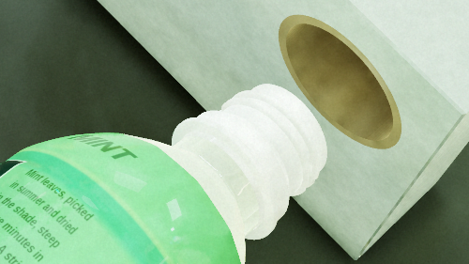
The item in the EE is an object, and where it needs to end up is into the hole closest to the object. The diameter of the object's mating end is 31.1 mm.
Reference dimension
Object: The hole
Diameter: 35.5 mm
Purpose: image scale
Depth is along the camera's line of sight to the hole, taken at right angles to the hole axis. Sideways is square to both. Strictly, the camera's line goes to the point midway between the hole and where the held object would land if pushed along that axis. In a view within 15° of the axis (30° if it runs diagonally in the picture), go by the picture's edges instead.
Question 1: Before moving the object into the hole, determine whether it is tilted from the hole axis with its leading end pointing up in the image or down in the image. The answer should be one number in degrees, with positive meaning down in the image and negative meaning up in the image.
2.7
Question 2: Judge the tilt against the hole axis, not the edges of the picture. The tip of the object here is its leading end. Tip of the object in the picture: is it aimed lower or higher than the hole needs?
lower
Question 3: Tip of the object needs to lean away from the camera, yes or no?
No
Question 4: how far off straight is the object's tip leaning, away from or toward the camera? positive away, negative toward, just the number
+9.9°
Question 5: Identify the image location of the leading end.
[288, 128]
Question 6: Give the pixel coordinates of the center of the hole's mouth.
[338, 83]
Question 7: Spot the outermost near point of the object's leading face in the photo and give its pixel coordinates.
[310, 109]
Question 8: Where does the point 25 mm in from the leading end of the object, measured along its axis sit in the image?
[215, 185]
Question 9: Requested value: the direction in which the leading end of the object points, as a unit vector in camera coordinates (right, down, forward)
[0.65, -0.49, 0.58]
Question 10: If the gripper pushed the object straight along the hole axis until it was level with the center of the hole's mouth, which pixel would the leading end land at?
[338, 83]
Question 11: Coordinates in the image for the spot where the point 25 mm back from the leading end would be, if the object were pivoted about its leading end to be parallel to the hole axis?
[212, 194]
